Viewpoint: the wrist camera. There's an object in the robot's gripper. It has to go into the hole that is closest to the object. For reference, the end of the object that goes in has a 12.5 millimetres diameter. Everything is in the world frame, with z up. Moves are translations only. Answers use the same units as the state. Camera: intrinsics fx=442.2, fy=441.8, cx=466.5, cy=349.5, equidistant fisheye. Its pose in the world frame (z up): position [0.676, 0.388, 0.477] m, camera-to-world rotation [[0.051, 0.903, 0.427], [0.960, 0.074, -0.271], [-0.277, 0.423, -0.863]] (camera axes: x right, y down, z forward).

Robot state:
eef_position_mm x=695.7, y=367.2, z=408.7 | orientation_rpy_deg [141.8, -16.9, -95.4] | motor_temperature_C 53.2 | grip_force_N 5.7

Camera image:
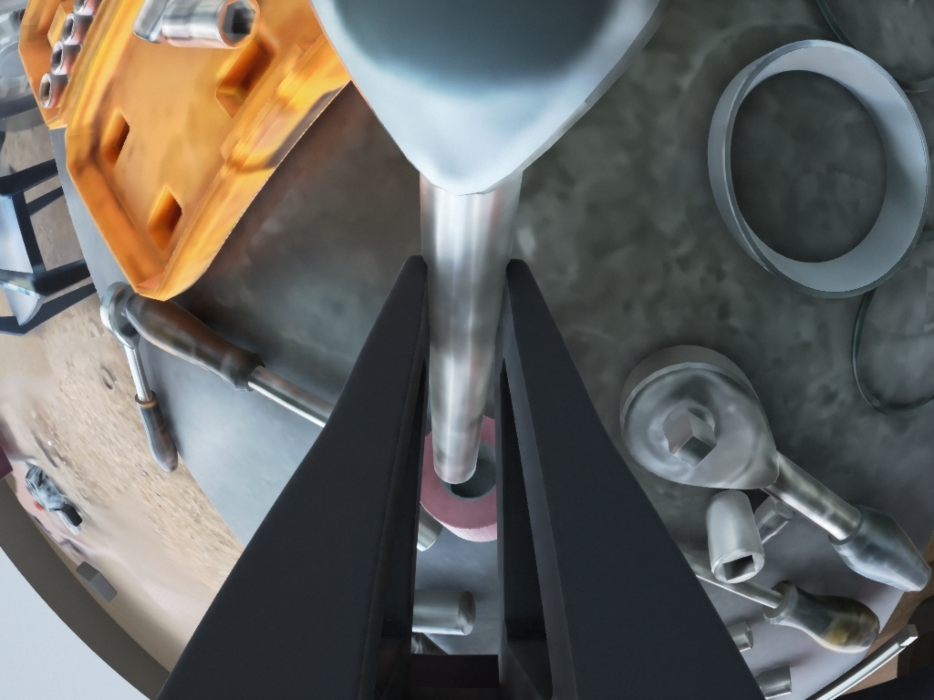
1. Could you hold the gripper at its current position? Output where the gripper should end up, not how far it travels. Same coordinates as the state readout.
x=695.7, y=367.2, z=408.7
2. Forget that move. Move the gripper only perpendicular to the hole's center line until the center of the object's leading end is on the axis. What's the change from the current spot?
x=-0.2, y=4.1, z=-0.8
